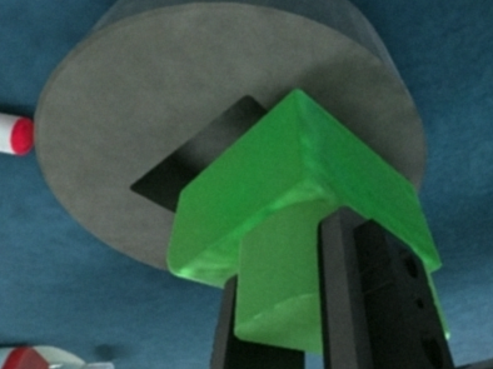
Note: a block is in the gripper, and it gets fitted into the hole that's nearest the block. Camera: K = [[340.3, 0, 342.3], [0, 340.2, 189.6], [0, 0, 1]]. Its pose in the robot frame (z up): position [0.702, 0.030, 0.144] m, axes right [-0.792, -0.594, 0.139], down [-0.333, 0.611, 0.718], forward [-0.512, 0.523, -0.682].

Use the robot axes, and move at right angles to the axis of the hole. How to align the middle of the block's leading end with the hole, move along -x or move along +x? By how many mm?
11.7 mm +x
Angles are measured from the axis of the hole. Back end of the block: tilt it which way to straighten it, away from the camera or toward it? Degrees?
Toward the camera, 3°
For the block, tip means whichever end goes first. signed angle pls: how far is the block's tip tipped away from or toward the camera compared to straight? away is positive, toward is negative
-3°
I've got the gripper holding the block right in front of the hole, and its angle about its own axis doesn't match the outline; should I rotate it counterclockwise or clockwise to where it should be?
Rotate it 6° clockwise.
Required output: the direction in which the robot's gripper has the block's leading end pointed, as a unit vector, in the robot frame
[0.03, -0.05, -1.00]
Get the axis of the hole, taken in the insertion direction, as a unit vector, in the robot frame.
[0.00, 0.00, -1.00]
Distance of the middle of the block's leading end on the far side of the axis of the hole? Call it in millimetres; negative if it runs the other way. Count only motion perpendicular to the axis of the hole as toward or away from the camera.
-9.5
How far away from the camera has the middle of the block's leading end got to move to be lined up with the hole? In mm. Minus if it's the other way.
+9.5
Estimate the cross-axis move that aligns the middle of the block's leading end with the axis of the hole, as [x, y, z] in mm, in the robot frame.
[11.7, 17.7, 0.0]
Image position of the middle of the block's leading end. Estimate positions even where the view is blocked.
(304, 187)
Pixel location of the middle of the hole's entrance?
(254, 194)
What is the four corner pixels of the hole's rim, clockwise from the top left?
(127, 188), (247, 92), (362, 198), (258, 257)
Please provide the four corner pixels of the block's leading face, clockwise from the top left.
(179, 190), (296, 84), (413, 184), (307, 247)
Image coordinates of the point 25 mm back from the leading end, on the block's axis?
(308, 243)
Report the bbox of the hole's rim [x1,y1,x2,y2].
[127, 92, 362, 257]
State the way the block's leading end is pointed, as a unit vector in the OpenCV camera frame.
[-0.14, -0.76, 0.64]
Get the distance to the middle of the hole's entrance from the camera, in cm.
14.1 cm
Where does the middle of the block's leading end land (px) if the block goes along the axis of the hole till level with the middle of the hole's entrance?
(303, 176)
